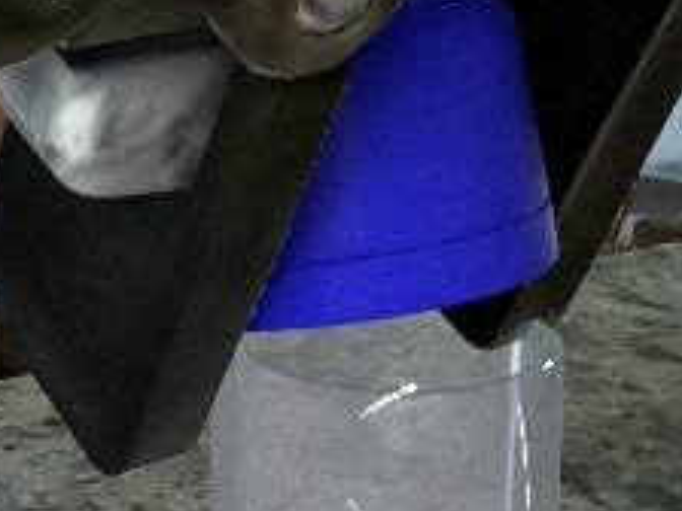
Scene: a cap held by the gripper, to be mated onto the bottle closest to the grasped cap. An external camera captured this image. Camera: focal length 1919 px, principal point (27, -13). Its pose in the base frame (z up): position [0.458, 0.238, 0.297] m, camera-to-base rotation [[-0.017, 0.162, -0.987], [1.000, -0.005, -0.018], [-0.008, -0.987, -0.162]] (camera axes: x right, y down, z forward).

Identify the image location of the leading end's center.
(343, 280)
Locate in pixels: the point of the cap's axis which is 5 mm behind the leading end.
(332, 210)
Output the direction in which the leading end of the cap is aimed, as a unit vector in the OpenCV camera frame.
[0.16, 0.99, 0.02]
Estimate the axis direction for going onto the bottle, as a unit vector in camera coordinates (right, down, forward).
[0.01, 0.99, 0.16]
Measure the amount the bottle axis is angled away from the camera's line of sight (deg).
70.6 degrees
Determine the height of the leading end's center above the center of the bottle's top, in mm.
5 mm
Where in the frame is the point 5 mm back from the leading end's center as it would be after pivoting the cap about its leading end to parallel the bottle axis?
(344, 211)
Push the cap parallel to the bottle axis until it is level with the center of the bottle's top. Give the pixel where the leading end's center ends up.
(341, 352)
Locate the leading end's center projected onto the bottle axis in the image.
(387, 265)
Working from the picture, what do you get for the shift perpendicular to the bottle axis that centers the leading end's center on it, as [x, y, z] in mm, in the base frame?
[-3.5, 3.7, 0.0]
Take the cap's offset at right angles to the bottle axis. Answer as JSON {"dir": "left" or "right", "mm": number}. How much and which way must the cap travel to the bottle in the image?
{"dir": "right", "mm": 3}
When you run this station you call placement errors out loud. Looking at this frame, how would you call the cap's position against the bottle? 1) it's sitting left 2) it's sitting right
1
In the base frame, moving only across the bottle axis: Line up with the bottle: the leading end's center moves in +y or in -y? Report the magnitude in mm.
+y, 4 mm
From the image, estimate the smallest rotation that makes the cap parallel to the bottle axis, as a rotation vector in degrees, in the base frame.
[-9, 8, 0]
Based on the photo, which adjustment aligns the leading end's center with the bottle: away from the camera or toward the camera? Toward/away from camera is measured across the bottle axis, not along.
away
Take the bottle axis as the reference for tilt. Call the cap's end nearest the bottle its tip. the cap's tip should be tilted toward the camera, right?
no
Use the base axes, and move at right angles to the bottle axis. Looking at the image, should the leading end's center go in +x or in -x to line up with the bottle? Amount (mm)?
-x, 3 mm
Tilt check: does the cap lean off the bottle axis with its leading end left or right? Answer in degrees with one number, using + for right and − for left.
10.0
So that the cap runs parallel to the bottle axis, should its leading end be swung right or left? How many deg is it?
left, 10.0 degrees
